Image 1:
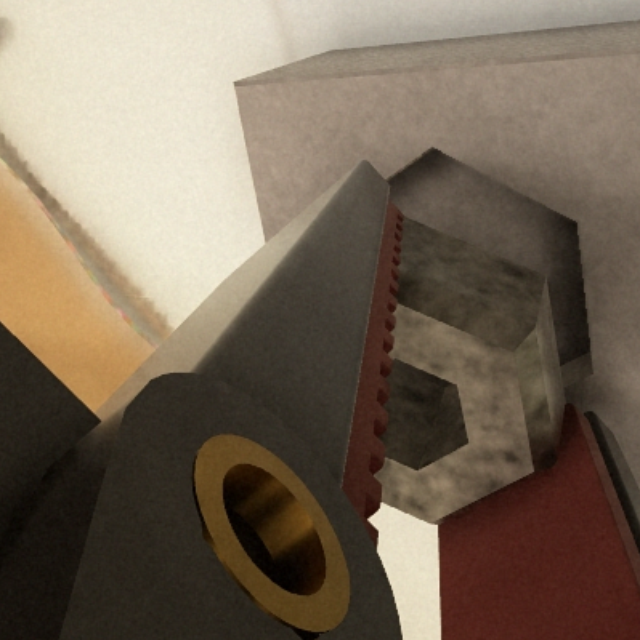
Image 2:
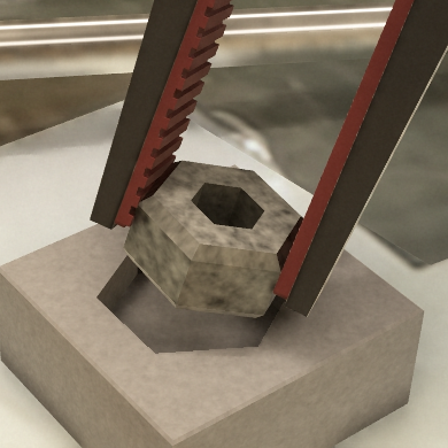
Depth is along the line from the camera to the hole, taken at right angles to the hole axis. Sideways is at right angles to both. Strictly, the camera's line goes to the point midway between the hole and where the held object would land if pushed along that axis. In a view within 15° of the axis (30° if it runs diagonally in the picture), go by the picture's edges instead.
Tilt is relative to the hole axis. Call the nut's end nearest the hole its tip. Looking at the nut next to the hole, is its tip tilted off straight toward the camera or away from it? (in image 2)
Its tip is tilted off toward the camera.
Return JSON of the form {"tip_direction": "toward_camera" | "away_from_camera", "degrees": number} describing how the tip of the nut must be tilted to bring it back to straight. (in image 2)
{"tip_direction": "away_from_camera", "degrees": 1.9}
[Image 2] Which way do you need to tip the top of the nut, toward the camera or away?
toward
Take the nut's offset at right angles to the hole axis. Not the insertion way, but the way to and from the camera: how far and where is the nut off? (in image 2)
1.4 mm too close to the camera
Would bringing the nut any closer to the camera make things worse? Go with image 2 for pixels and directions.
Yes
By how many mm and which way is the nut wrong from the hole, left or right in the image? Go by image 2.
1.9 mm right
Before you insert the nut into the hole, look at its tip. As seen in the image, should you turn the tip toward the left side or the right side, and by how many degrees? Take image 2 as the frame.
The right side, 13.2 degrees
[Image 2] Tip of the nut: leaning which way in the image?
Left
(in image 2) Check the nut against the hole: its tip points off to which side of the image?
Left
